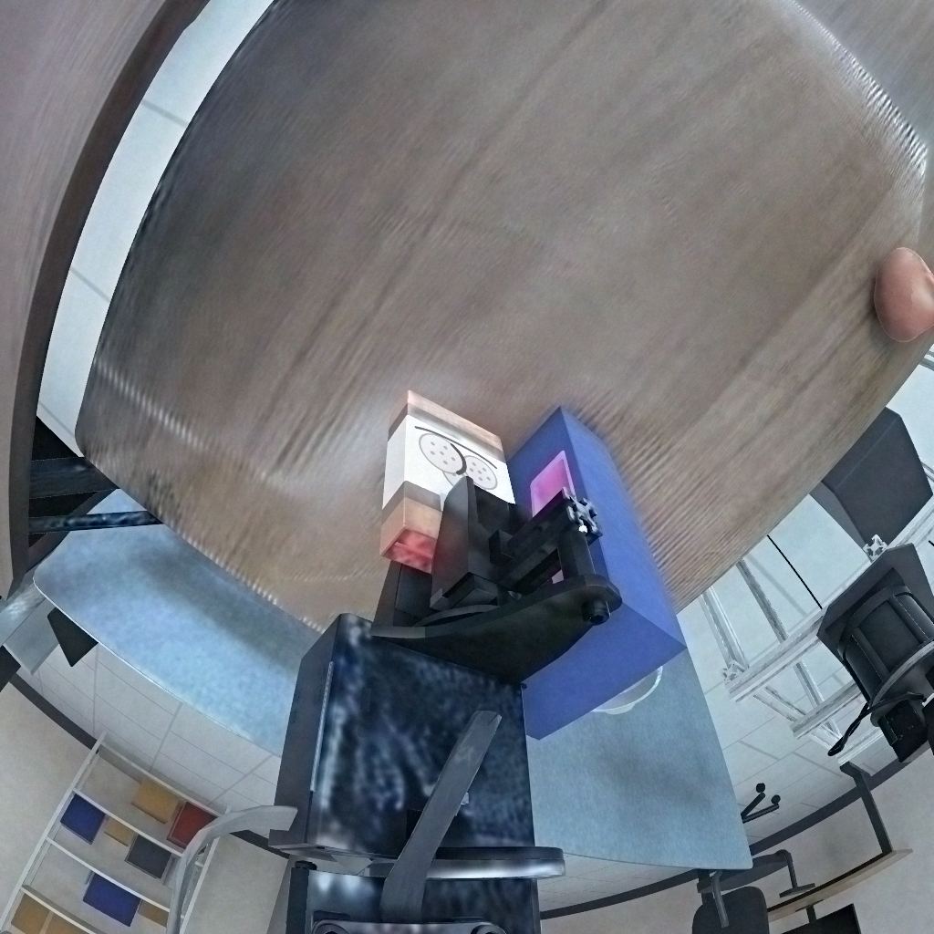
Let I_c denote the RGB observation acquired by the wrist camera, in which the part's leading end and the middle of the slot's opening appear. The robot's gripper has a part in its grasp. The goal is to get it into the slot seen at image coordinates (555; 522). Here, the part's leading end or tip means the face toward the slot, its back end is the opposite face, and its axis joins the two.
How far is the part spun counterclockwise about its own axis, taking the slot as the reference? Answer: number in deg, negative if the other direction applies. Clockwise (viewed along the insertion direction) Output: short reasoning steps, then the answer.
Across its leading end, its midline runs from [489, 519] to [514, 494]
Matched to the slot, that would run from [489, 521] to [513, 493]
So it's rolled about 5° clockwise
=> -5
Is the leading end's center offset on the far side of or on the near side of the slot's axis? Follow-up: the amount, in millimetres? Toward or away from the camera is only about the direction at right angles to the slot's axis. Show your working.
Leading end at [501, 507], slot at [555, 522]
Gap along the axis ≈ 15.2 mm
Pushed straight in, it lands at [530, 528]
Its miss has a component of 16.1 px to the far side
Scale that way ≈ 1.07 px/mm
Offset = 16.1 / 1.07 = 15.0 mm
=> Far side, 15.0 mm
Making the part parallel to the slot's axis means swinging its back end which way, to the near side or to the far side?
Far side
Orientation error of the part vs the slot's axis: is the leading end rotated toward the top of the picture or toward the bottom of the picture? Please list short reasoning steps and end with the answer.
Leading end at [501, 507]
30 mm back along its center line: [435, 477]
If it were straight, that would be at [439, 462]
The difference has a component of 14.0 px toward the bottom of the picture
At about 2.75 px/mm, that's 14.0 / 2.75 = 5.1 mm
Its back end leans asin(5.1 / 30) = 10° that way, so its leading end points toward the top of the picture
=> Up
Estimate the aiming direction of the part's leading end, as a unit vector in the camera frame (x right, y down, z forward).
[0.82, 0.39, 0.42]
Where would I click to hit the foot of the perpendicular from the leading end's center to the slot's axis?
[524, 499]
